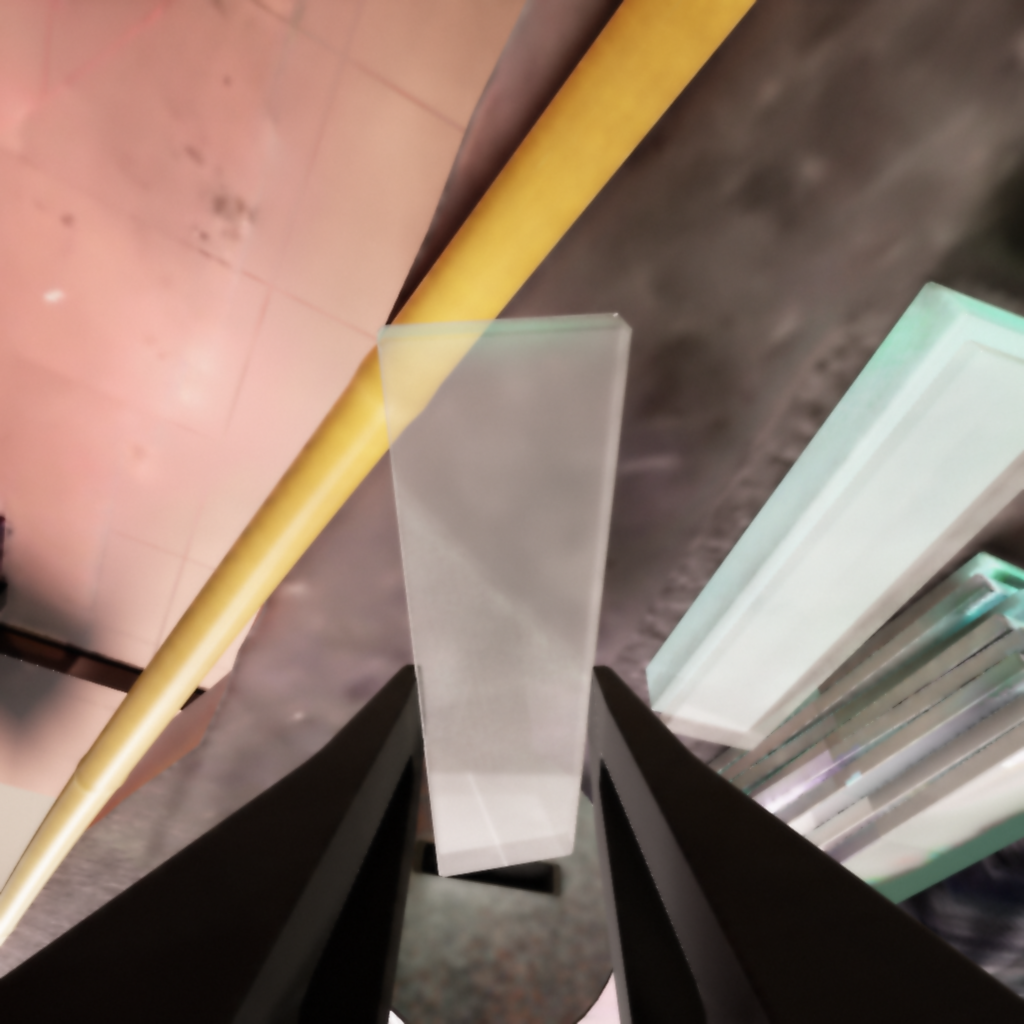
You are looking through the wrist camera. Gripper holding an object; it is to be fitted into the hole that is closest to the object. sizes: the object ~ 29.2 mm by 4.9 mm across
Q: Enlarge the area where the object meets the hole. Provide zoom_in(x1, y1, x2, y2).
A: zoom_in(310, 380, 930, 1000)
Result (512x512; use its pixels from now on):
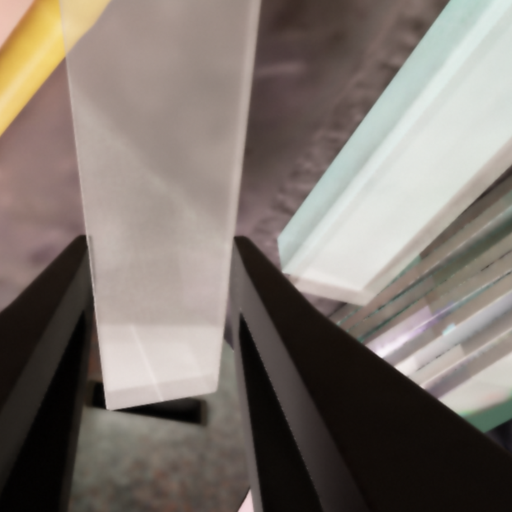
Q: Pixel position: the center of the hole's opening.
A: (148,403)
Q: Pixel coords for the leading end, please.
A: (161,392)
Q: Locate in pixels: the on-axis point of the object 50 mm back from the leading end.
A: (161,269)
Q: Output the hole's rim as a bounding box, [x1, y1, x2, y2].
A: [91, 382, 201, 424]
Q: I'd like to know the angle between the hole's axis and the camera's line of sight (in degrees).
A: 27°
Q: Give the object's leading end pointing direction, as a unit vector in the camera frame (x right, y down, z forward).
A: [-0.01, 0.82, 0.58]
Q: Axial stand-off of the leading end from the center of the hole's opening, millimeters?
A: 7.1 mm
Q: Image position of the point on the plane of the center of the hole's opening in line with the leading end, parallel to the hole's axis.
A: (153,403)
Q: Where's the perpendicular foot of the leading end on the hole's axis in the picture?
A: (155,392)
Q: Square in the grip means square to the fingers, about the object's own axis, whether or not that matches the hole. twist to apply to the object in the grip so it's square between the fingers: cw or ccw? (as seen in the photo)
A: cw
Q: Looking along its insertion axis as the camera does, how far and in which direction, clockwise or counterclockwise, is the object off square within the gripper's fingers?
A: It's 10° counterclockwise off square in the fingers.
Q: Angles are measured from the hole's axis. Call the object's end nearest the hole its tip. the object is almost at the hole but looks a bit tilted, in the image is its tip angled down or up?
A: its tip is angled down.
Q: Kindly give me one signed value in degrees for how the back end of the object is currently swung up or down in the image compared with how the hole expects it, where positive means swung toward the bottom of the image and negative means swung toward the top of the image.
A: -5°
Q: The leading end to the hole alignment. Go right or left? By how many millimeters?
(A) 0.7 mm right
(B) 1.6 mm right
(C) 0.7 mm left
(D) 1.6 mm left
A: D
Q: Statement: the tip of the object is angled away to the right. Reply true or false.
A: true
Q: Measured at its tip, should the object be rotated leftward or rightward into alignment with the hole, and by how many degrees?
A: Leftward, 17°
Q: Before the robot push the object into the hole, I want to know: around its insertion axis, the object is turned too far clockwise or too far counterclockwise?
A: Too far counterclockwise
